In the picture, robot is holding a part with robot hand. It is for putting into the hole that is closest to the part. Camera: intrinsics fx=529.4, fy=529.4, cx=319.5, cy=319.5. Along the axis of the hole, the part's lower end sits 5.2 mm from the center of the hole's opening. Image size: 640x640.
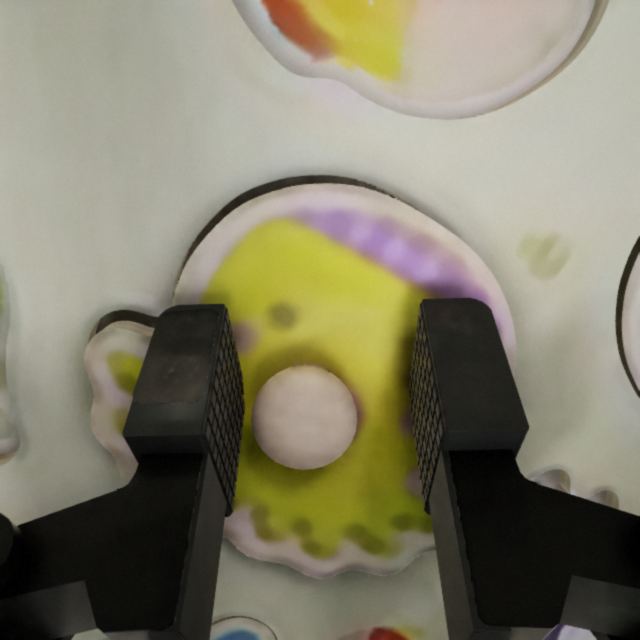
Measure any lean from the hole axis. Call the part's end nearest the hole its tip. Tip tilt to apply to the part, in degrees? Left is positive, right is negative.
+7°

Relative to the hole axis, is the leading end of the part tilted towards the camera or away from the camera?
away

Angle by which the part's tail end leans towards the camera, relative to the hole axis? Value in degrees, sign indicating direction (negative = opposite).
2

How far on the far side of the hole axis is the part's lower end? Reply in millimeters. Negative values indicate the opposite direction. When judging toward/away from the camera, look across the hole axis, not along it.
0
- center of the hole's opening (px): x=302, y=384
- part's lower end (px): x=306, y=401
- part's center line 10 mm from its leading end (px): x=304, y=434
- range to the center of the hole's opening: 8.2 cm
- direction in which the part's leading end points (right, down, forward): [0.01, -0.28, 0.96]
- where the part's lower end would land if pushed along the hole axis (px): x=303, y=386
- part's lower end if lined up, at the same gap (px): x=306, y=398
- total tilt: 7°
